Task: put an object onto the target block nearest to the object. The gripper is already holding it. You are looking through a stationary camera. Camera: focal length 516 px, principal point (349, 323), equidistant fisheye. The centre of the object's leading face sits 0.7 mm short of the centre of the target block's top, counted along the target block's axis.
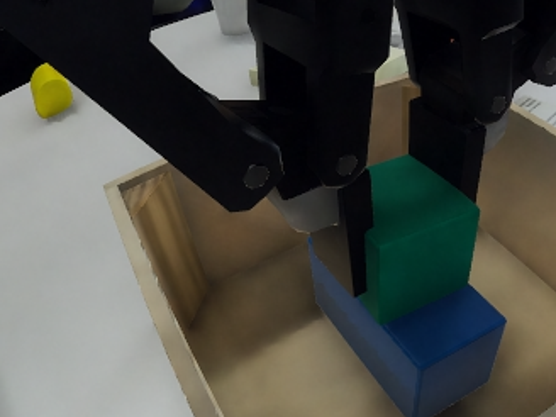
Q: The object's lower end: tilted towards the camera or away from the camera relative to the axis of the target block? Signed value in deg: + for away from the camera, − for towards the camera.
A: 0
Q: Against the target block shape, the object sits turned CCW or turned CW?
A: CW
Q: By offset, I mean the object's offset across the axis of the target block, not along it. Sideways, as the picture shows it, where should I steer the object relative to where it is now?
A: Further right
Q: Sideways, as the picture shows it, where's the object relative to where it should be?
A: Too far left
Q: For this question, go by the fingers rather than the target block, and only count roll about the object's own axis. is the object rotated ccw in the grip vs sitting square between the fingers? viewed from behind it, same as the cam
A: no
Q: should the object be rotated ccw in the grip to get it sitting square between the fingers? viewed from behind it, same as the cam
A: yes
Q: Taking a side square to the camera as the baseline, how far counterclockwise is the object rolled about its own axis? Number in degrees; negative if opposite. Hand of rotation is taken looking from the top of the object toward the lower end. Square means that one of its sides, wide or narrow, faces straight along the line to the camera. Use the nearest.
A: 32
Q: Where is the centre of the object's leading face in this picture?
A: (397, 270)
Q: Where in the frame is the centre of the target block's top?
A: (400, 274)
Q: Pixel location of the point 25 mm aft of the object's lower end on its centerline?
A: (398, 201)
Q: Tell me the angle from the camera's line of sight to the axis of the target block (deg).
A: 44°
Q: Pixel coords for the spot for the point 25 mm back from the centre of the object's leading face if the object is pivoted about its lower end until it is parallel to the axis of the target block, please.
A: (397, 201)
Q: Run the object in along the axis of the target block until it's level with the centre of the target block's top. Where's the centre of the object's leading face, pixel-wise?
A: (397, 272)
